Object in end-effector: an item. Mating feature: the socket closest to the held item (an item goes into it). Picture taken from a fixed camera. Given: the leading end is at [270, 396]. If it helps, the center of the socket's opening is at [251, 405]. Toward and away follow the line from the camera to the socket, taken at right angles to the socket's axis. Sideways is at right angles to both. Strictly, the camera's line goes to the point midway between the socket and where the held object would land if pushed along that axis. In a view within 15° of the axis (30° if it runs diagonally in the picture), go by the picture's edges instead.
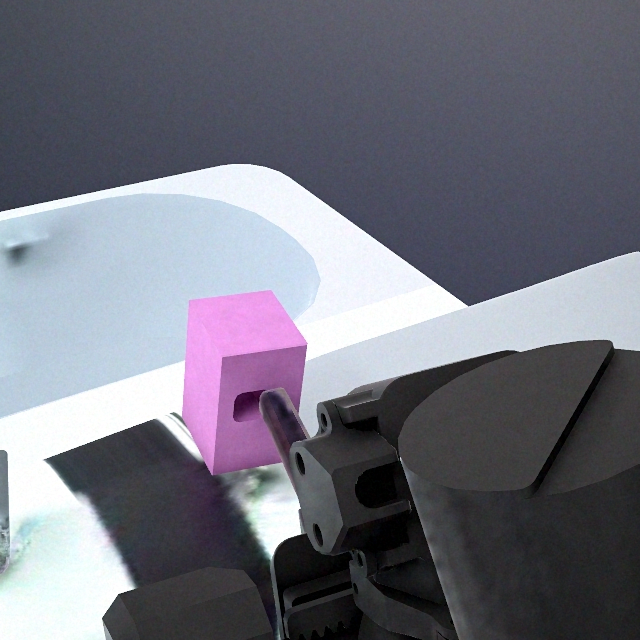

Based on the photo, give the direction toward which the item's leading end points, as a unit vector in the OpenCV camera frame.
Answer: [-0.37, -0.67, 0.65]
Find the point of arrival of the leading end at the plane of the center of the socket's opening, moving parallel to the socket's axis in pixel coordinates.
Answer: [264, 386]
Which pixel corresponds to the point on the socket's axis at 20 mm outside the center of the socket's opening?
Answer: [269, 436]
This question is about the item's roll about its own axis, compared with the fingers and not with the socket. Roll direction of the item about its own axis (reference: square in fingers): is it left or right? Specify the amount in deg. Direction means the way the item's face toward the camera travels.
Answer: 0 deg
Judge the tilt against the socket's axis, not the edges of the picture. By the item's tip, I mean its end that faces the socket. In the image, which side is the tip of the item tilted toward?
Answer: Right
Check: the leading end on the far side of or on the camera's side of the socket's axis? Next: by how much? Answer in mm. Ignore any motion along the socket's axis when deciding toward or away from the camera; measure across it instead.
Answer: 5.7 mm to the camera's side
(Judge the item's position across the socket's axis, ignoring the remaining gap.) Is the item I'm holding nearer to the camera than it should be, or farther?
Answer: It's nearer than it should be.
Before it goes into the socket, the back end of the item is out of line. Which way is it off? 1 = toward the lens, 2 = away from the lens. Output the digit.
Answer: 2
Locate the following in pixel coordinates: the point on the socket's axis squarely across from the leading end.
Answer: [258, 416]
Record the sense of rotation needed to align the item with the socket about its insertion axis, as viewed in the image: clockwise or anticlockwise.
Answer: clockwise
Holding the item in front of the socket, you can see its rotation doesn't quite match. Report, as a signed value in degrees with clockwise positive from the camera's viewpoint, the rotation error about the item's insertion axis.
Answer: -6 degrees
